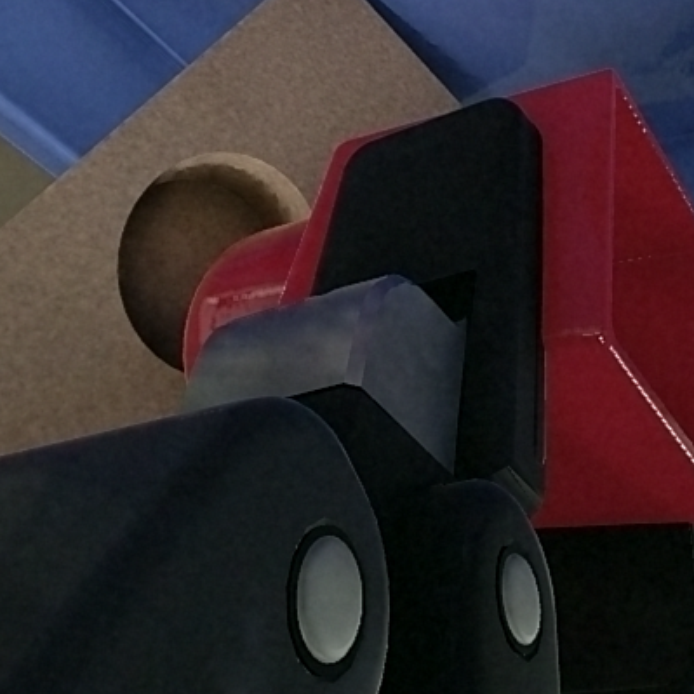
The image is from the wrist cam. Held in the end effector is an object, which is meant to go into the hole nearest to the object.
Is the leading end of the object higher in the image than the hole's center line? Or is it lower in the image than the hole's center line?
lower
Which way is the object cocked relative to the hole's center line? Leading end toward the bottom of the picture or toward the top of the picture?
up
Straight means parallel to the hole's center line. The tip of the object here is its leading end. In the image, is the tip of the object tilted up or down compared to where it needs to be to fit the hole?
up
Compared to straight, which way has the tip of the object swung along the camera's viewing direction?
Toward the camera
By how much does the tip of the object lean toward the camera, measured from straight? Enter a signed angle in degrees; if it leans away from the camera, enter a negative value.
21.6°
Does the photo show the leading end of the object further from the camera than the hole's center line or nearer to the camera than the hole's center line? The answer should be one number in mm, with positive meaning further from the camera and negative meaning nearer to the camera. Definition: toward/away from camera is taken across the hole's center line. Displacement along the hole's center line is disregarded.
-6.9
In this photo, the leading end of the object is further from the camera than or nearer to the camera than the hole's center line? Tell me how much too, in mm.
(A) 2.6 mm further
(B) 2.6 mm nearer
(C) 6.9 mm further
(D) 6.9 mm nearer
D
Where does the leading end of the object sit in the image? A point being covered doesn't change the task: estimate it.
(244, 346)
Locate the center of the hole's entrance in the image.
(227, 258)
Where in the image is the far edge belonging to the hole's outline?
(317, 224)
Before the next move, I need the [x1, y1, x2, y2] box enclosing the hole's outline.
[117, 152, 322, 379]
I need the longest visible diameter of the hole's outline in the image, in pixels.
227
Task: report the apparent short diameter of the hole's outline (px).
205
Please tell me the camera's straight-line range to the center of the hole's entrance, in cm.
13.6 cm
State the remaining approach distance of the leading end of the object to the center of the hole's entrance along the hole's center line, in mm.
12.0 mm
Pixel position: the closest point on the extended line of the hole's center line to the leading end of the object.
(263, 240)
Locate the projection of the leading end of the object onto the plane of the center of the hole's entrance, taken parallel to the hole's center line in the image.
(207, 358)
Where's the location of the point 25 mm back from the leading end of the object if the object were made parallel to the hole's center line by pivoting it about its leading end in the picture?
(341, 314)
